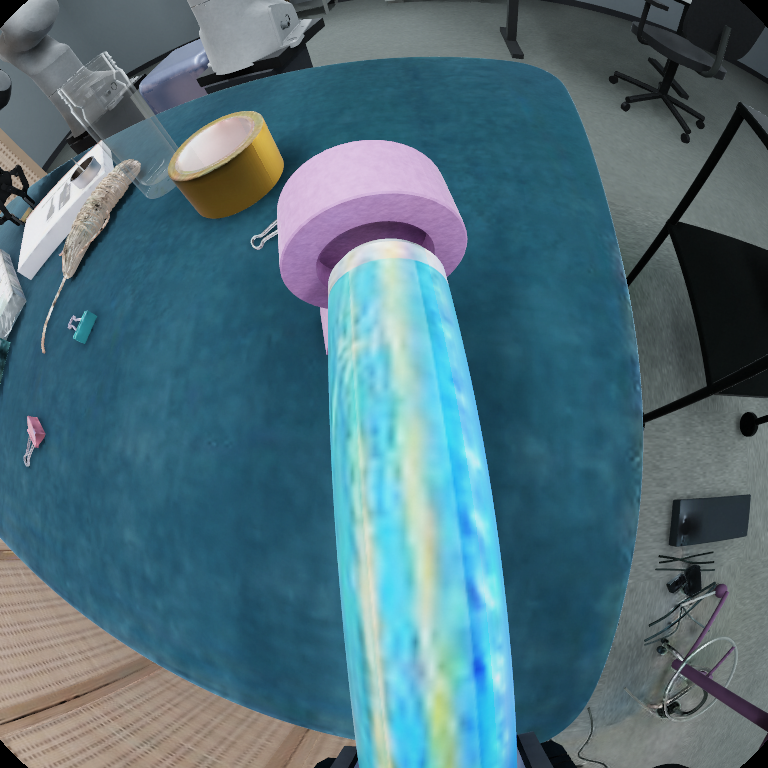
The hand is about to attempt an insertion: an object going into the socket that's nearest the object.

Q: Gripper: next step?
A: Swing the object's rear end 4.9° right and 9.5° away from the camera, pivoting on its leading end. Shift the object 2.7 mm left and 2.5 mm away from the camera. Then guide it straight in.
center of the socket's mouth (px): [376, 263]
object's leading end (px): [386, 276]
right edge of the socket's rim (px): [434, 250]
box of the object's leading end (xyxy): [334, 236, 437, 308]
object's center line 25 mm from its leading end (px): [392, 326]
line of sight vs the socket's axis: 53.5°
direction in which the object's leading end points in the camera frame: [-0.09, -0.89, 0.45]
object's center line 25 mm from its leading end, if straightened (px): [399, 330]
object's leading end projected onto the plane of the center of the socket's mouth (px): [381, 258]
